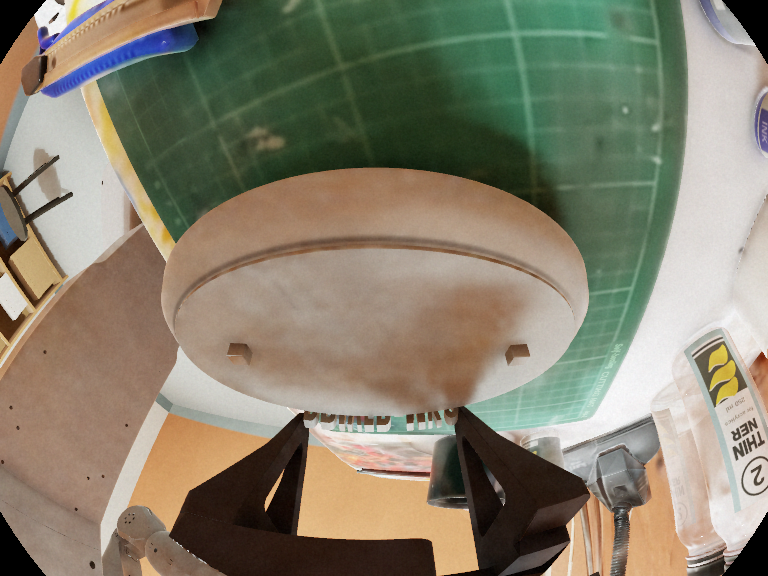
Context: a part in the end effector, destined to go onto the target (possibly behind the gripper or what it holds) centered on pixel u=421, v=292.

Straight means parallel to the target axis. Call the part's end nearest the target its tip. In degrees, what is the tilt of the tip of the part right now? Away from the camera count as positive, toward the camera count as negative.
-6°
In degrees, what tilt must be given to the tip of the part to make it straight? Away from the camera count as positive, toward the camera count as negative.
+6°
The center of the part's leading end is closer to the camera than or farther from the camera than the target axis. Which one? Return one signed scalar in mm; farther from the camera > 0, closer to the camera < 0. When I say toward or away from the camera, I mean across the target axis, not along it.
-2
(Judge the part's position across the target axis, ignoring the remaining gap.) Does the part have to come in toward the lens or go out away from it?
out
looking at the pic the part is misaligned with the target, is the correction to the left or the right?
to the right
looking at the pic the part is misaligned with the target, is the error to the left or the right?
to the left
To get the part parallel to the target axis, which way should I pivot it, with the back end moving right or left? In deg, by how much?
Left, 10°
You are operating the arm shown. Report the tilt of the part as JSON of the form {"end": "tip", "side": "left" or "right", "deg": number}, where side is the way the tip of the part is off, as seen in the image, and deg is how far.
{"end": "tip", "side": "left", "deg": 10}
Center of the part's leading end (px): [373, 331]
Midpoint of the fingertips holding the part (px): [381, 420]
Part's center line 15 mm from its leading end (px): [373, 371]
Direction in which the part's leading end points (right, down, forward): [-0.02, -0.75, 0.67]
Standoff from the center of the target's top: 25 mm
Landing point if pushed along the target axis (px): [384, 283]
